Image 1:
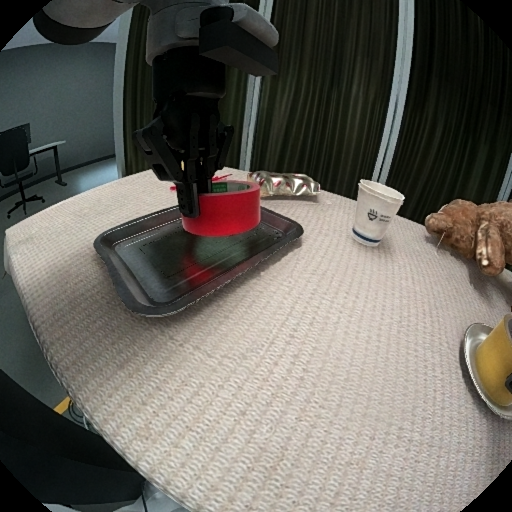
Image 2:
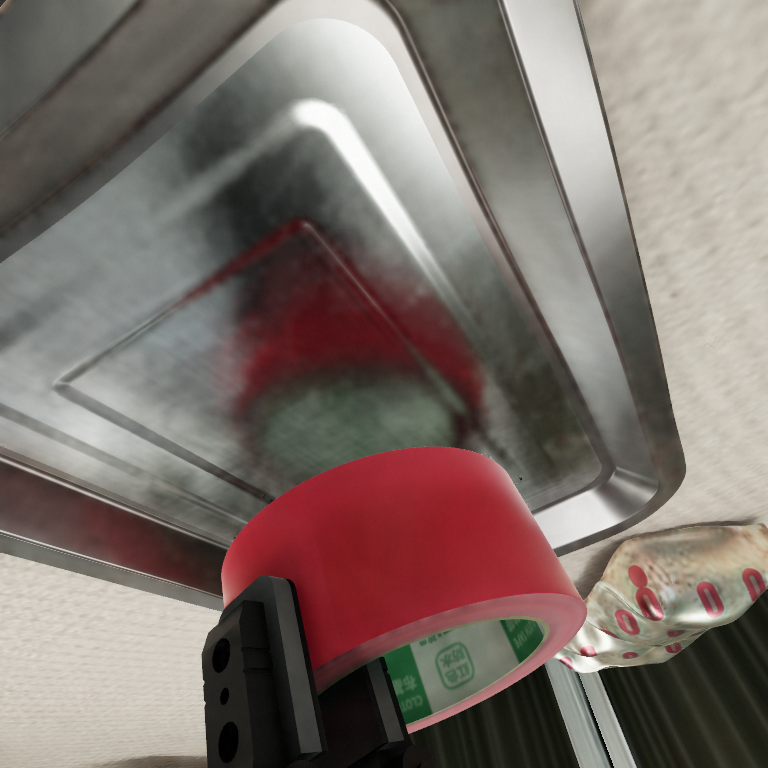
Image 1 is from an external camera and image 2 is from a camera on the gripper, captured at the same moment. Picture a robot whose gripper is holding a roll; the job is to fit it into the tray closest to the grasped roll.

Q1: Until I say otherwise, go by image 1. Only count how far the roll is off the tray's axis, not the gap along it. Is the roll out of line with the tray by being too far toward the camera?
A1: No
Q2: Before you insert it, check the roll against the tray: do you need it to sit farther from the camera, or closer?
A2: Closer
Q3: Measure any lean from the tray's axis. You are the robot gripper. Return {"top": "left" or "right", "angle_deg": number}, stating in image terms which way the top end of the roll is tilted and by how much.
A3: {"top": "left", "angle_deg": 4.8}
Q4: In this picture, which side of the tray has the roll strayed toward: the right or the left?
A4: It has strayed toward the right.
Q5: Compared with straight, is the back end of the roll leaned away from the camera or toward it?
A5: Away from the camera
